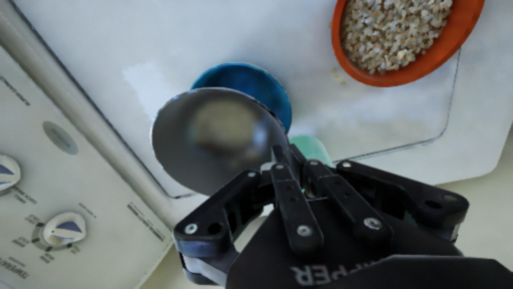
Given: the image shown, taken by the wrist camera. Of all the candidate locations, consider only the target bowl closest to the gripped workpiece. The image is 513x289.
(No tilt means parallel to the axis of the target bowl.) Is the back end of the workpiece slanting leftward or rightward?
It slants rightward.

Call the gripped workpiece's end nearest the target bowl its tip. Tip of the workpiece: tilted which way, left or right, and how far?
2° to the left

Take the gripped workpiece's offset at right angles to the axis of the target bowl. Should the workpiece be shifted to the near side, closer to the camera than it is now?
Yes

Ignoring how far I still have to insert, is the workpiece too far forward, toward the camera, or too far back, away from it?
It's too far back.

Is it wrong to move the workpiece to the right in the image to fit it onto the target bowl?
No

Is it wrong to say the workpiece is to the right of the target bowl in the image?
Yes

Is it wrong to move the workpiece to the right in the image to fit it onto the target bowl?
No
